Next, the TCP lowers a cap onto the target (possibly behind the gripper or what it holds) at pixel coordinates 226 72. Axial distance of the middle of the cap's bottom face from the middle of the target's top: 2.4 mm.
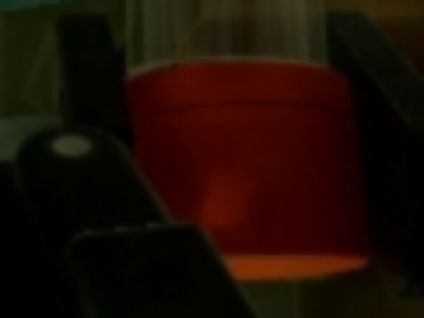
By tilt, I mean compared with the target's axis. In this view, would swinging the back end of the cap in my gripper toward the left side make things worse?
No
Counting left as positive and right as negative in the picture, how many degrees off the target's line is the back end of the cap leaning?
-3°
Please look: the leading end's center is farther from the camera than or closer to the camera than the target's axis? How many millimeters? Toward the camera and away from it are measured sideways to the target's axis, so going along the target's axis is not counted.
Hard to tell from this view: probably between 11.0 mm closer and 2.0 mm farther. I'd look again from closer, or from another side.
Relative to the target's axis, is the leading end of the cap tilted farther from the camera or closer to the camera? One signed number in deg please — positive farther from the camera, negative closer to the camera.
+5
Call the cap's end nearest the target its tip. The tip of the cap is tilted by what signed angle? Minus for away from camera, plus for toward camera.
-5°
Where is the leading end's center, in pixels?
(223, 90)
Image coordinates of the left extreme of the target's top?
(126, 74)
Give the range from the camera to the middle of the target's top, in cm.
16.3 cm
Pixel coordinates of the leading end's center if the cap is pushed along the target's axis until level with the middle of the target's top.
(222, 72)
